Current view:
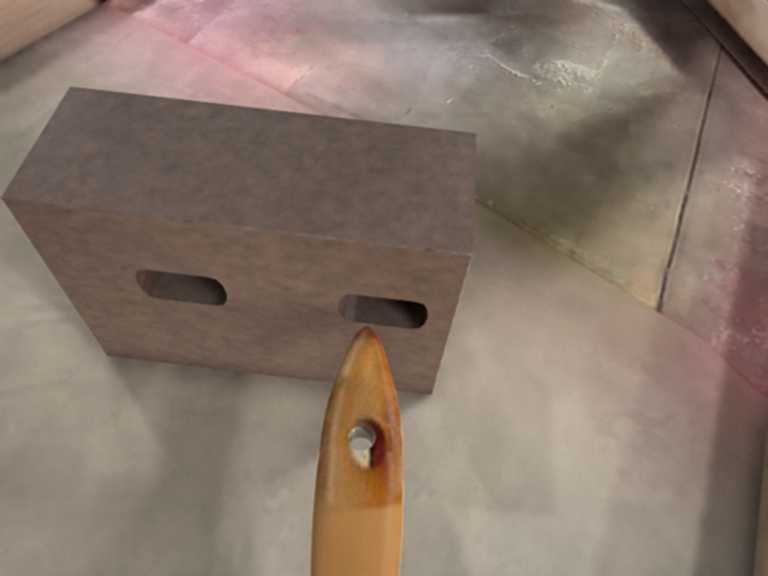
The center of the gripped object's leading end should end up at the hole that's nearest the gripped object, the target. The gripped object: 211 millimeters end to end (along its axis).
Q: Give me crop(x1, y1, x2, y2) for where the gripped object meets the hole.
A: crop(150, 146, 580, 576)
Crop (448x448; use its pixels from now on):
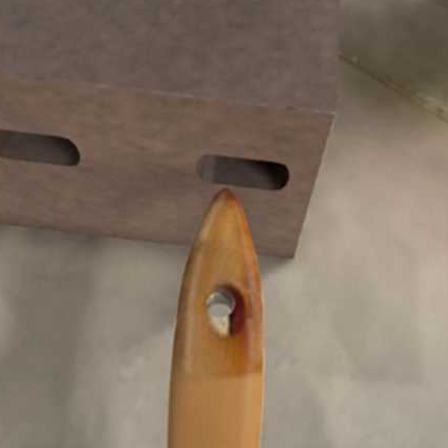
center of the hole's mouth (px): (242, 173)
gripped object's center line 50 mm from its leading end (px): (215, 391)
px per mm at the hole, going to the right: 3.7
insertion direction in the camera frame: [0.10, -0.82, 0.57]
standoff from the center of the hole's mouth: 0.72 cm
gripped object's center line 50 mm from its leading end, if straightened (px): (198, 389)
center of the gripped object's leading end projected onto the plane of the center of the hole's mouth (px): (229, 166)
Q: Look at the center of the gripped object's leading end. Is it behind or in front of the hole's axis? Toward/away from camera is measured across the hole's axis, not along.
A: in front
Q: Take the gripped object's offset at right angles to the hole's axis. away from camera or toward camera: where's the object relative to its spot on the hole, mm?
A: toward camera, 2.2 mm
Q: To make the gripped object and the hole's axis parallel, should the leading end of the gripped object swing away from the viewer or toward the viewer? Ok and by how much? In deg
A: away, 1 degree
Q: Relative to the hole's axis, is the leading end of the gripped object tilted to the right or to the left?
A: left
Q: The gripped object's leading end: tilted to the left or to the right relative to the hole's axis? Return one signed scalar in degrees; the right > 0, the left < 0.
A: -4
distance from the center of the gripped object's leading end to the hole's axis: 0.43 cm
